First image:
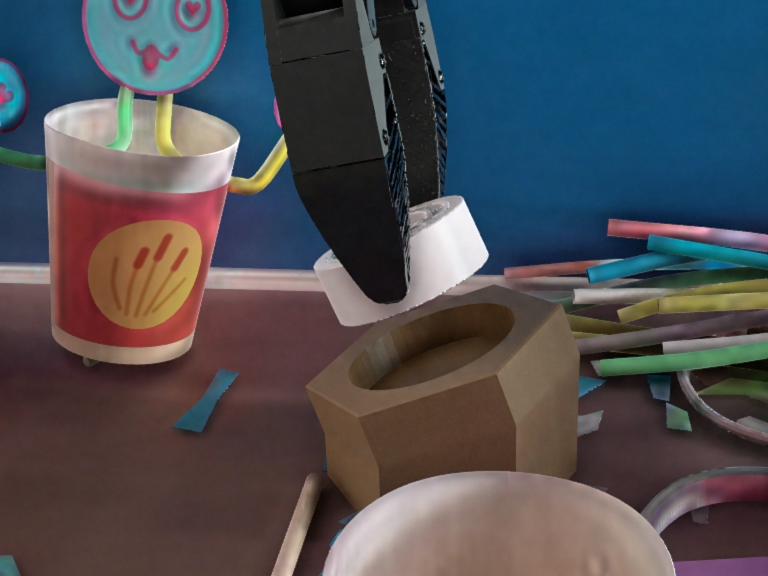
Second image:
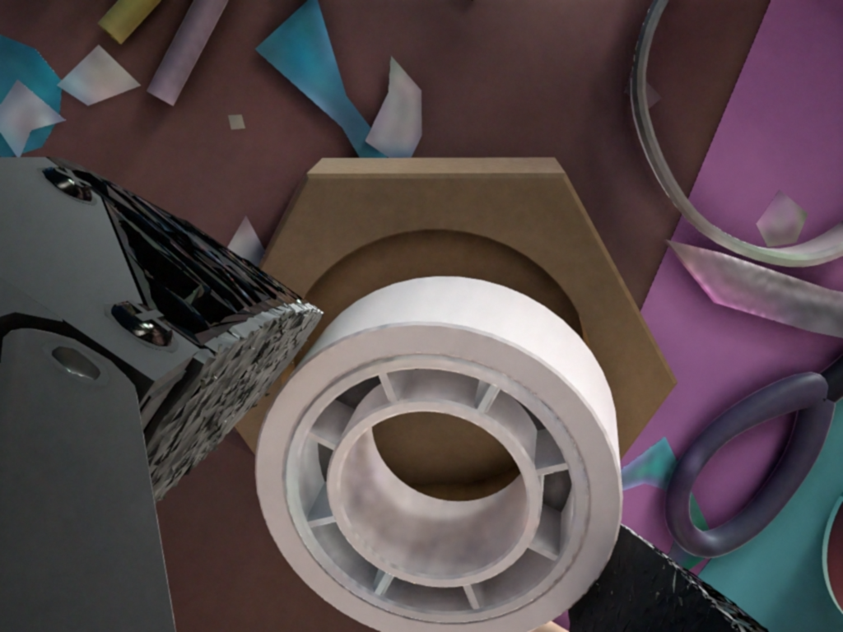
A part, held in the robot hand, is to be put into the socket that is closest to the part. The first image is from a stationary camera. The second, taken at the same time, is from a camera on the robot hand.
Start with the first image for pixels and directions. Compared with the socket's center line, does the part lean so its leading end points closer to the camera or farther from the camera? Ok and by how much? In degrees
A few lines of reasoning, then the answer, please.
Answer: Leading end at x=414, y=288
10 mm back along its center line: x=401, y=260
If it were straight, that would be at x=403, y=260
The difference has a component of 1.0 px farther from the camera
At about 0.92 px/mm, that's 1.0 / 0.92 = 1.1 mm
Its back end leans asin(1.1 / 10) = 6° that way, so its leading end points closer to the camera
=> 6 degrees closer
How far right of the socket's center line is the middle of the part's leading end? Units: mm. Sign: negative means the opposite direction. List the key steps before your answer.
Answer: Leading end at x=414, y=288, socket at x=430, y=345
Gap along the axis ≈ 21.0 mm
Pushed straight in, it lands at x=436, y=346
Its miss has a component of 5.1 px right
Scale that way ≈ 3.09 px/mm
Offset = 5.1 / 3.09 = 1.7 mm
=> +1.7
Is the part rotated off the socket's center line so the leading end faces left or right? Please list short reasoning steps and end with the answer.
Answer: Leading end at x=414, y=288
10 mm back along its center line: x=401, y=260
If it were straight, that would be at x=403, y=260
The difference has a component of 2.2 px left
At about 3.16 px/mm, that's 2.2 / 3.16 = 0.7 mm
Its back end leans asin(0.7 / 10) = 4° that way, so its leading end points right
=> right
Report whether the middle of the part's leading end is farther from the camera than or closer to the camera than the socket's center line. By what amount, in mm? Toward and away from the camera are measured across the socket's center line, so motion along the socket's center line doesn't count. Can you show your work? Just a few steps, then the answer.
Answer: The first image: leading end at x=414, y=288, socket at x=430, y=345
The second image: leading end at x=451, y=429, socket at x=435, y=381
Let g be the gap along the axis, d the offset away from the first image's camera, and s the offset to the right in the first image
s ≈ 1.7 mm
In the first image it looks 18.7 mm out along the axis: 0.94 g + 0.35 d = 18.7
In the second image it looks 3.1 mm across the axis (right is positive): -0.96 d + 0.28 s = 3.1
Solving: g = 20.9 mm, d = -2.7 mm
=> 2.7 mm closer
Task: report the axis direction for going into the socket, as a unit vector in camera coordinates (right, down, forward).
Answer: [0.35, 0.89, 0.30]
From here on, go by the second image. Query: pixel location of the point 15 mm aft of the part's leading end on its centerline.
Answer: x=437, y=477
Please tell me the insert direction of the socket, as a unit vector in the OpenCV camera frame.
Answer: [0.04, -0.32, 0.95]
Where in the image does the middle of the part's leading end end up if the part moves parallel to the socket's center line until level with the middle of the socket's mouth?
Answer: x=453, y=378
